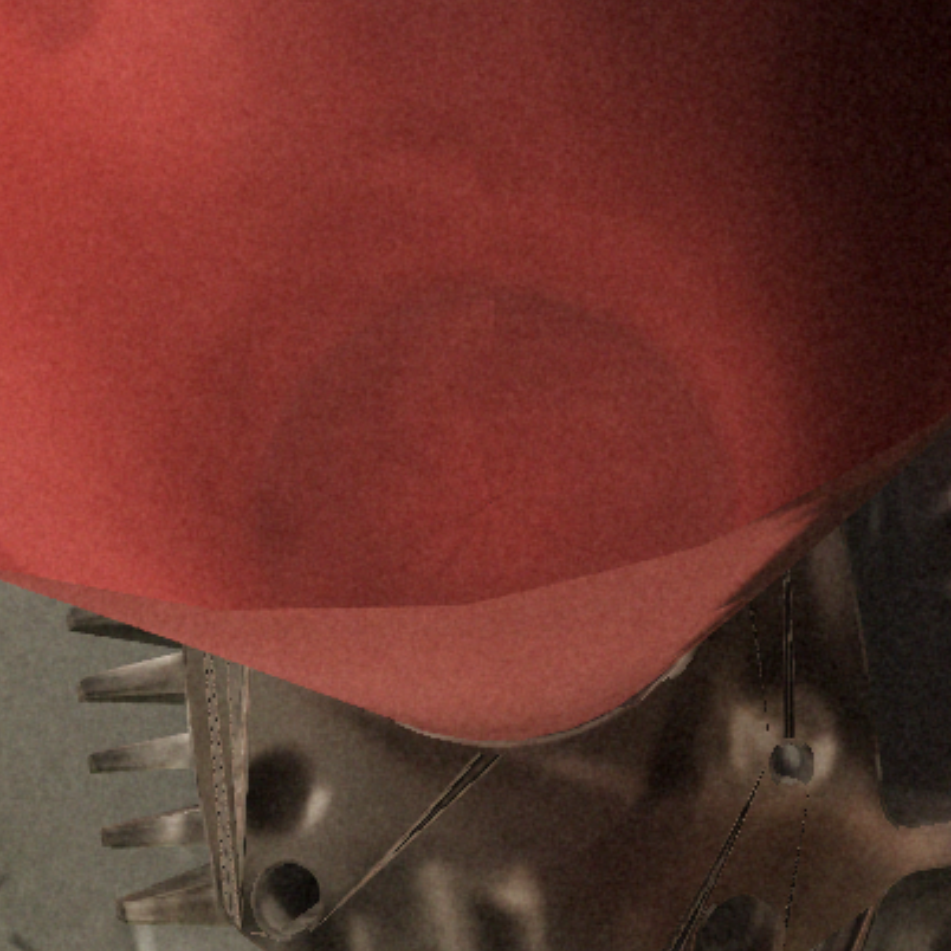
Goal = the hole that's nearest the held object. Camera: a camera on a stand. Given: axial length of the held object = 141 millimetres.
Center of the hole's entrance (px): (493,507)
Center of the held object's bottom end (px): (489,502)
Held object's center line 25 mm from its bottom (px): (468,404)
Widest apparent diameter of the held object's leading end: 464 px
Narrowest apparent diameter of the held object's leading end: 443 px
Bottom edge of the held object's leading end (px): (491,741)
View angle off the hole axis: 13°
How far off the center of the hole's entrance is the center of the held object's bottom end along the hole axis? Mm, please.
Unclear when looking along the axis: roughly 0 to 8 mm. A look from the side would settle it.
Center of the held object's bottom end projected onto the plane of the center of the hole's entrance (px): (491,508)
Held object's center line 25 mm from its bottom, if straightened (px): (460,426)
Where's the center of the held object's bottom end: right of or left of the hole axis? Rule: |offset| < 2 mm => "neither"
neither
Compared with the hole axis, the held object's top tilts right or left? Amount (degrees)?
1° right
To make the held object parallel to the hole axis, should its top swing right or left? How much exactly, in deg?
1° left
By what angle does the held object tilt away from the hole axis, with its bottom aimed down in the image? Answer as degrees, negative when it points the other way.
4
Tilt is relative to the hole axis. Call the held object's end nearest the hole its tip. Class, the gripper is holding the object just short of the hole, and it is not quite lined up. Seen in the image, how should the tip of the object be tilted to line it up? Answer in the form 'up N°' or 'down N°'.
up 4°
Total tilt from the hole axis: 4°
